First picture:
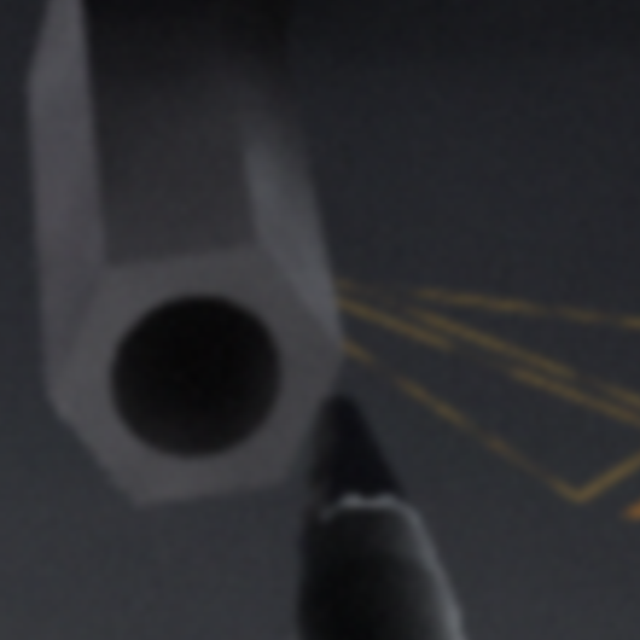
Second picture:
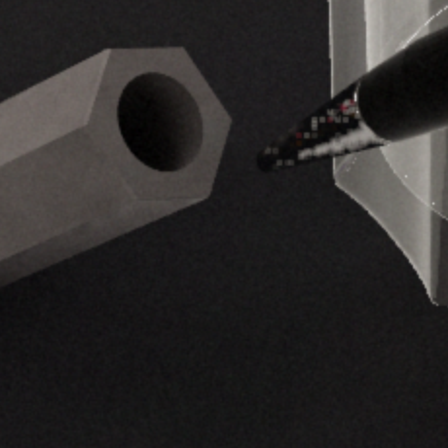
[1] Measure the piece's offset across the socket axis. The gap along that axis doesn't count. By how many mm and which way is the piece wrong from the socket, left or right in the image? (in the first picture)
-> 7.9 mm right
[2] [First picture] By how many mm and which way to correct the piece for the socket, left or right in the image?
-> 7.9 mm left
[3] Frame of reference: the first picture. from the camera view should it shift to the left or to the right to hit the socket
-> to the left
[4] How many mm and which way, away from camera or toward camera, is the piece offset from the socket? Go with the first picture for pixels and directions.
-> 3.2 mm toward the camera.
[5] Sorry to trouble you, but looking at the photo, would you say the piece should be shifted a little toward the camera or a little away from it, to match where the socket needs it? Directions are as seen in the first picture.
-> away
